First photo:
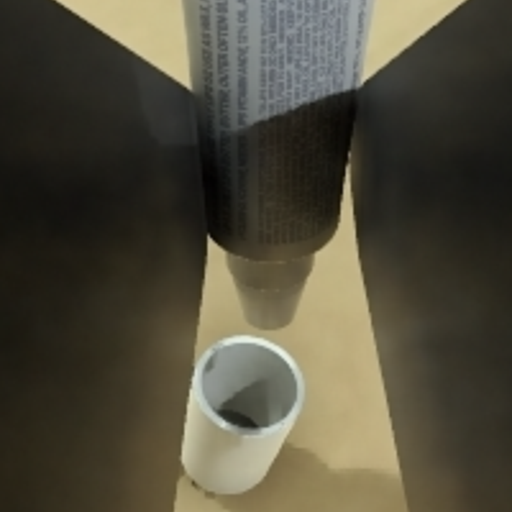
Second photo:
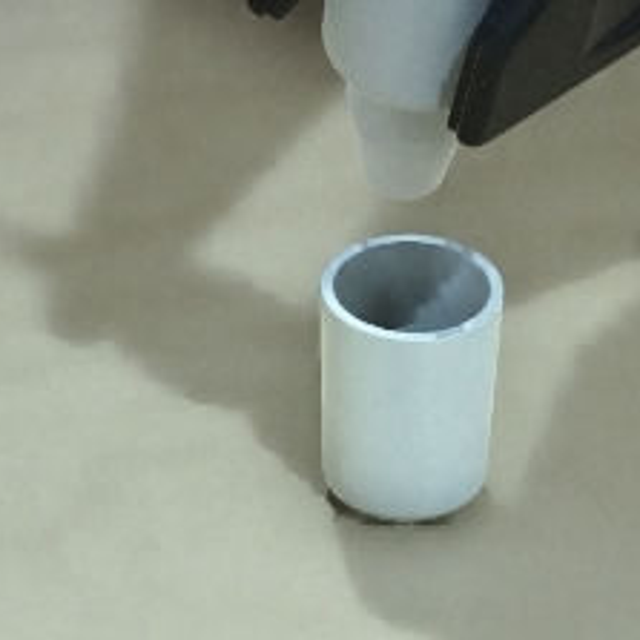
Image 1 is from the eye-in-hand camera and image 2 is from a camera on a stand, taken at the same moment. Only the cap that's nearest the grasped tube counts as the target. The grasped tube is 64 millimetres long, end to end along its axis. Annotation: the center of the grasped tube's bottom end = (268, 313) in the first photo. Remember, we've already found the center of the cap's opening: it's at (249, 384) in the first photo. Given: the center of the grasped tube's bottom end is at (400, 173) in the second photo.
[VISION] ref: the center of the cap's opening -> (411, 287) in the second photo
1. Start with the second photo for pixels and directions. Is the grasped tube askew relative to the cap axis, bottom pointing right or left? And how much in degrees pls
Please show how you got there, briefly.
Bottom at (400, 173)
10 mm back along its center line: (412, 88)
If it were straight, that would be at (403, 69)
The difference has a component of 9.4 px right
At about 12.53 px/mm, that's 9.4 / 12.53 = 0.8 mm
Its top leans asin(0.8 / 10) = 5° that way, so its bottom points left
=> Left, 5°

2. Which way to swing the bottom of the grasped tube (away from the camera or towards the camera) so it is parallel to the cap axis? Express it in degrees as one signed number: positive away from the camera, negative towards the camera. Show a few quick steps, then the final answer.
Bottom at (400, 173)
10 mm back along its center line: (412, 88)
If it were straight, that would be at (403, 69)
The difference has a component of 16.0 px towards the camera
At about 6.93 px/mm, that's 16.0 / 6.93 = 2.3 mm
Its top leans asin(2.3 / 10) = 13° that way, so its bottom points away from the camera
=> -13

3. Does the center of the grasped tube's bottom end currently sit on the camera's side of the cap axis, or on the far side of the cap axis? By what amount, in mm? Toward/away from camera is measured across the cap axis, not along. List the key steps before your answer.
The second photo: bottom at (400, 173), cap at (411, 287)
The first photo: bottom at (268, 313), cap at (249, 384)
Let g be the gap along the axis, d the offset away from the second photo's camera, and s the offset to the right in the second photo
s ≈ -1.2 mm
In the second photo it looks 9.1 mm out along the axis: 0.82 g + 0.57 d = 9.1
In the first photo it looks 8.9 mm out along the axis: 0.54 g - 0.54 d - 0.64 s = 8.9
Solving: g = 12.7 mm, d = -2.3 mm
=> Camera's side, 2.3 mm

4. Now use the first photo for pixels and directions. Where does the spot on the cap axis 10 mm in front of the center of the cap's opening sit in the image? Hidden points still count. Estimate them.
(265, 342)

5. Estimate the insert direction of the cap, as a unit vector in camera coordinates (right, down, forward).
[-0.23, 0.67, 0.71]

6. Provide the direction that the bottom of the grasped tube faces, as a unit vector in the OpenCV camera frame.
[-0.04, 0.79, 0.61]

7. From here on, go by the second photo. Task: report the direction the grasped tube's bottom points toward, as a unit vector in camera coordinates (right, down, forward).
[-0.09, 0.61, 0.78]

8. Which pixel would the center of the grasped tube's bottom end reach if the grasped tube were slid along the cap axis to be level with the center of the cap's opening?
(396, 302)

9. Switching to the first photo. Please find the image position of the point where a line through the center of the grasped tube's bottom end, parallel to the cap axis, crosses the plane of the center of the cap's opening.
(248, 367)
